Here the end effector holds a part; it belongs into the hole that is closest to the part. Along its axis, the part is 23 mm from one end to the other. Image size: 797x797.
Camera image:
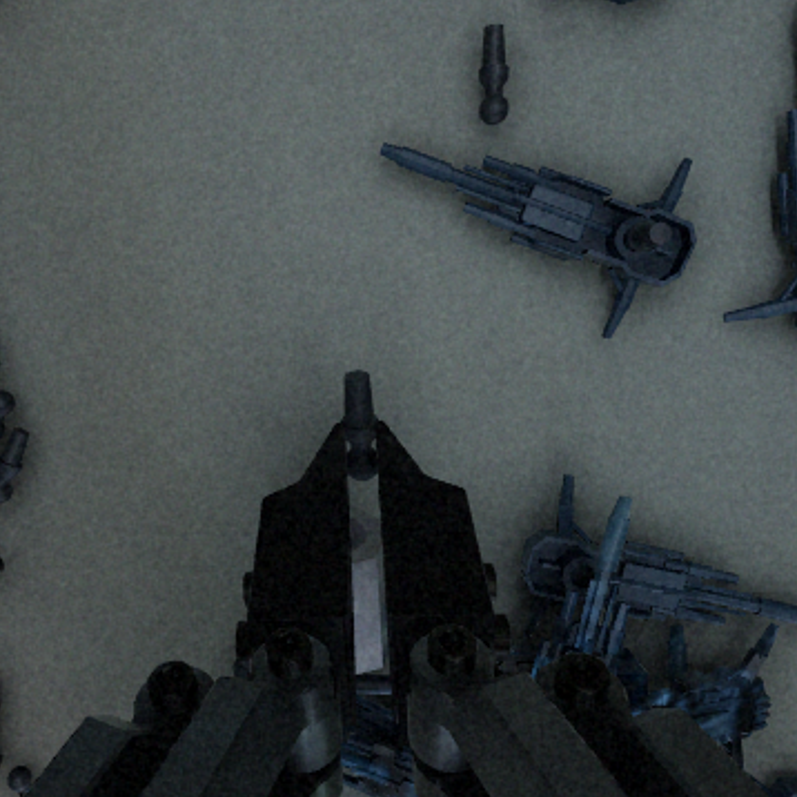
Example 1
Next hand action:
Shift the part 6.3 mm left and 3.4 mm farther from the camera. Then guide it straight in.
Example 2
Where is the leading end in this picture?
(363, 478)
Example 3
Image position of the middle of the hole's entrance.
(336, 534)
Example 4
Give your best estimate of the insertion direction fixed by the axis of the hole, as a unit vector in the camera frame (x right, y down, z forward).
[0.11, 0.86, 0.50]
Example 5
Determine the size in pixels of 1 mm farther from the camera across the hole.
3.0
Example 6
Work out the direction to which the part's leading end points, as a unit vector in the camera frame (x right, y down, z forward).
[0.11, 0.87, 0.49]
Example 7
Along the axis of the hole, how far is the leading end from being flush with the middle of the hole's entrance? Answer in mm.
16.8 mm
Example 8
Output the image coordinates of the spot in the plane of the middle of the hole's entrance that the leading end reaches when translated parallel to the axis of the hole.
(367, 543)
